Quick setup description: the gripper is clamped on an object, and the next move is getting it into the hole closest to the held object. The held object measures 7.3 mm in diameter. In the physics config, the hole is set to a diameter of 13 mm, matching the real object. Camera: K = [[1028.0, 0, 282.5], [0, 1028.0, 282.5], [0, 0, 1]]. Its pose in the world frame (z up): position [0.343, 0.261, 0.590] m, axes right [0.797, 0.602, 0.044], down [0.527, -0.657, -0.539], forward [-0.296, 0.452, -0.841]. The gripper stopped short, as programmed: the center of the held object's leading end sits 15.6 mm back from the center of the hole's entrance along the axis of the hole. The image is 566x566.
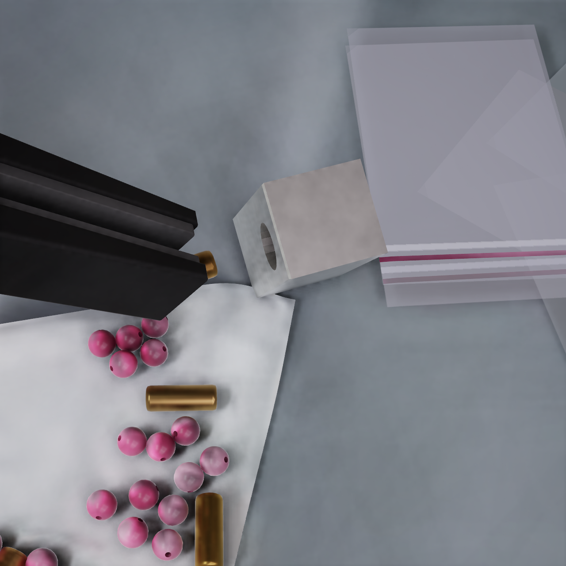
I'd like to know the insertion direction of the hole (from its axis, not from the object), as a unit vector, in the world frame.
[0.55, 0.83, 0.00]

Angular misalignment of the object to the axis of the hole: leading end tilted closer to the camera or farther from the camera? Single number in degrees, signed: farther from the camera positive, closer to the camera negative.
-3

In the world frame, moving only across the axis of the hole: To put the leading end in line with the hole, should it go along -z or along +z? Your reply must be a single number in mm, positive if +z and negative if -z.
-2.3

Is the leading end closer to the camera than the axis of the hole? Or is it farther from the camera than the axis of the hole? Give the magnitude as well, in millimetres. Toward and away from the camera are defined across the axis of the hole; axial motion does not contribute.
closer, 3.0 mm

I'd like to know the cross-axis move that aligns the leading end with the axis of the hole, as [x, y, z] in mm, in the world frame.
[-1.6, 1.0, -2.3]

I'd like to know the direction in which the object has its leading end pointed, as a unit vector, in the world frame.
[0.53, 0.84, 0.07]

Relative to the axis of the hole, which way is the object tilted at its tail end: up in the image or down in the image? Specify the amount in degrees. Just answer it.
down, 3 deg

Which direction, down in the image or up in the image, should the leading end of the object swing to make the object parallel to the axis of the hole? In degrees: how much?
down, 3 deg

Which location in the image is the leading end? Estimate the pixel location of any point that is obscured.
(214, 262)

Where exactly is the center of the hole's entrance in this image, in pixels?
(268, 246)

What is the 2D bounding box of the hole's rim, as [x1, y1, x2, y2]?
[260, 222, 276, 270]

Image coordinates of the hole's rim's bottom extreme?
(274, 270)

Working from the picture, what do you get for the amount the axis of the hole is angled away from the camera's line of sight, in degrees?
78 deg

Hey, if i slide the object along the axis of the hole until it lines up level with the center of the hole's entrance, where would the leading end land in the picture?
(271, 247)
